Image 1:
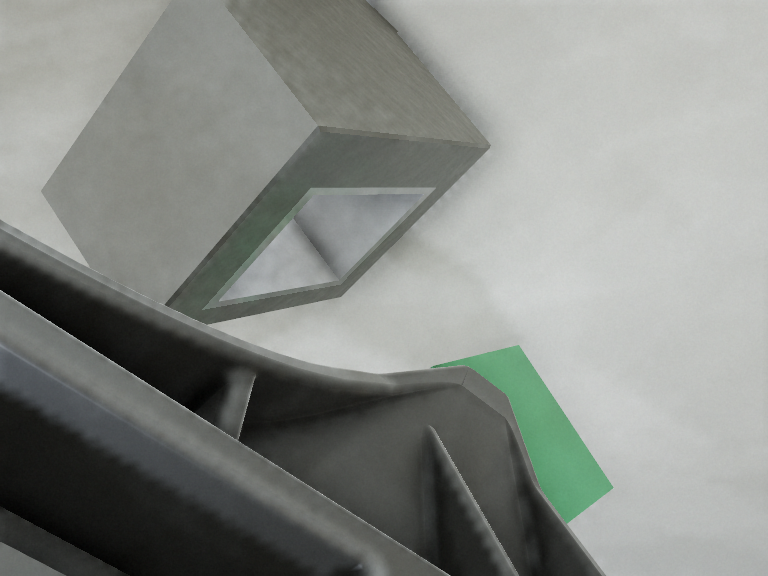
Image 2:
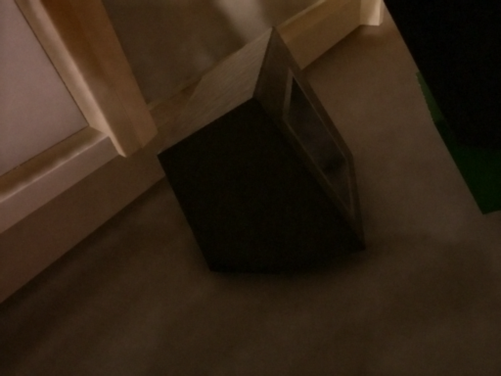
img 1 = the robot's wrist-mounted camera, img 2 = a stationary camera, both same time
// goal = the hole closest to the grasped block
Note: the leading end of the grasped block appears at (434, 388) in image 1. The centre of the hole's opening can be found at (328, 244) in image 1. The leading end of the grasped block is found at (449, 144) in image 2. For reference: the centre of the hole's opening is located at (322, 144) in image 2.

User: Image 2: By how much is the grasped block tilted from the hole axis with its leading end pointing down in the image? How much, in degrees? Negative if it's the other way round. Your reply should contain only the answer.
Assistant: 1.7
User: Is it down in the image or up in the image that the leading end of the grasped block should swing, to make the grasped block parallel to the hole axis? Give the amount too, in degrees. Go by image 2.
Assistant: 1.7 degrees up
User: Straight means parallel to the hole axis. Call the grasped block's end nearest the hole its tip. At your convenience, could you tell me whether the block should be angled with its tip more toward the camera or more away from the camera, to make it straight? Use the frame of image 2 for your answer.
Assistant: Toward
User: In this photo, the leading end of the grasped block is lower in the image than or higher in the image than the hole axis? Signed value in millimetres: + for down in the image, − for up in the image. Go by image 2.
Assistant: 15.3
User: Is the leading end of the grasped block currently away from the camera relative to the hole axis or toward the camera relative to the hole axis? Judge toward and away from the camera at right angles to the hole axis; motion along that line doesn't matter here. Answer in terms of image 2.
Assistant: Away
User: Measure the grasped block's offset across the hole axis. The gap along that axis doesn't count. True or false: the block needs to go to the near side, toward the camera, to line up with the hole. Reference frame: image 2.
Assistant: True
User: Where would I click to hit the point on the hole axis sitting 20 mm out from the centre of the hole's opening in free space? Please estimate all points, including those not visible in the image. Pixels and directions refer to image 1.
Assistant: (386, 322)
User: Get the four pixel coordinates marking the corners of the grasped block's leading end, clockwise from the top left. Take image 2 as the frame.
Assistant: (415, 73), (459, 158), (482, 214), (433, 123)
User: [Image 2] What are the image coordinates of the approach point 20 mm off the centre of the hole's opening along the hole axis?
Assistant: (380, 118)
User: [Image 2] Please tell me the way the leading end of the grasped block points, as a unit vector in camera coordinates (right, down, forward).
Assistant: [-0.74, 0.35, 0.57]
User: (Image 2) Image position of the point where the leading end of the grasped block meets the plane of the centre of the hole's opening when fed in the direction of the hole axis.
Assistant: (340, 184)
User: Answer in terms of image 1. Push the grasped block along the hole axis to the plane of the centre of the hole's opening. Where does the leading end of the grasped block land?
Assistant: (341, 262)
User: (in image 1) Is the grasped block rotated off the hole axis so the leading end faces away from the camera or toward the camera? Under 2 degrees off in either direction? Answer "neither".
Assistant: Away
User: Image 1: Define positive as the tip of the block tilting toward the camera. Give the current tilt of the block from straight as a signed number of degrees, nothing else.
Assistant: -2.4
